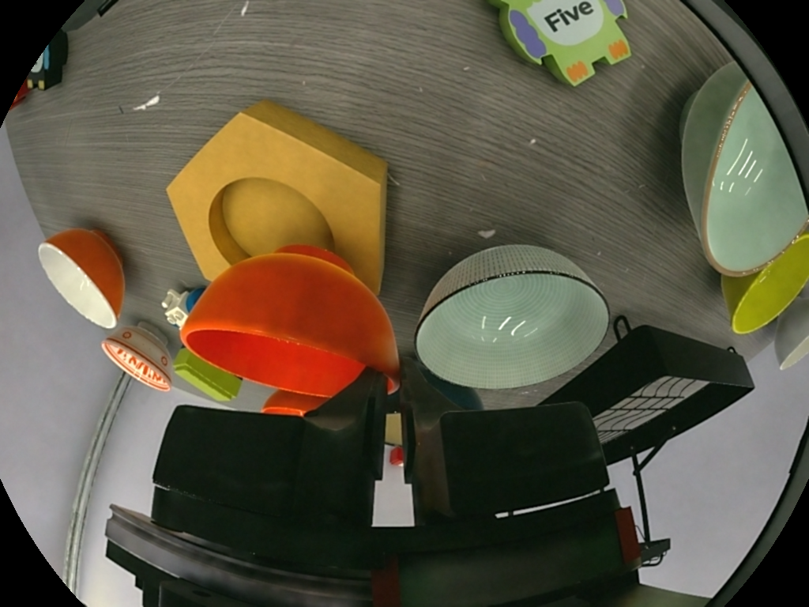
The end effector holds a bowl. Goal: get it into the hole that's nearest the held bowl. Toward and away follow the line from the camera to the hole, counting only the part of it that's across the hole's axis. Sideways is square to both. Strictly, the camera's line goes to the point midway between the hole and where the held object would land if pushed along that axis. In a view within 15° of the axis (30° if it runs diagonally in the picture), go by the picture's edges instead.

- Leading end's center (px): x=311, y=271
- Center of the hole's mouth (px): x=267, y=240
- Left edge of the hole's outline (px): x=209, y=209
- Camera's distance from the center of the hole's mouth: 17.9 cm
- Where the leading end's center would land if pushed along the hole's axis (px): x=313, y=265
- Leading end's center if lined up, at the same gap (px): x=263, y=246

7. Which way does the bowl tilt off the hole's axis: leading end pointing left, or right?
Left

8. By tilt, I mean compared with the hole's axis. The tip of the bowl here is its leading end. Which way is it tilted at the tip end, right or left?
left

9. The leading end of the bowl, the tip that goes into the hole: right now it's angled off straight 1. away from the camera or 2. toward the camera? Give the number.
2

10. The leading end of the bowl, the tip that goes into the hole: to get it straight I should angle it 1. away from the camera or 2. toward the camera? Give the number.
1
